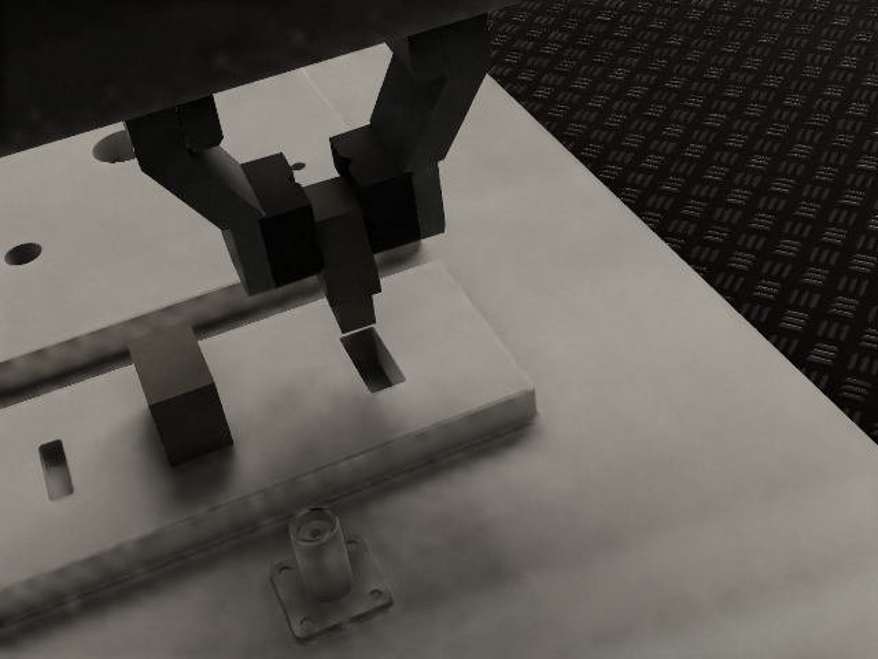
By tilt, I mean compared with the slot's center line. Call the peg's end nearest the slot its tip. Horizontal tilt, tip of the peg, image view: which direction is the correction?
Right
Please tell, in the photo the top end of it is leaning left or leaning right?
right
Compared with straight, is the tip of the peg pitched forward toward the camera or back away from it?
The tip is pitched back away from the camera.
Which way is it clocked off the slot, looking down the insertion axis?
Clockwise
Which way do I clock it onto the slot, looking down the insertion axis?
Counterclockwise
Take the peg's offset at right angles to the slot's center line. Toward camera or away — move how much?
1.3 mm toward the camera.
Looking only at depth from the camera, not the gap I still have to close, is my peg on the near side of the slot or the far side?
It's on the far side.
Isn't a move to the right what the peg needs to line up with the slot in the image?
Yes
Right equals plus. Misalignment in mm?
-2.7 mm
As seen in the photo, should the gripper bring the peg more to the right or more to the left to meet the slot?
It should bring it more to the right.
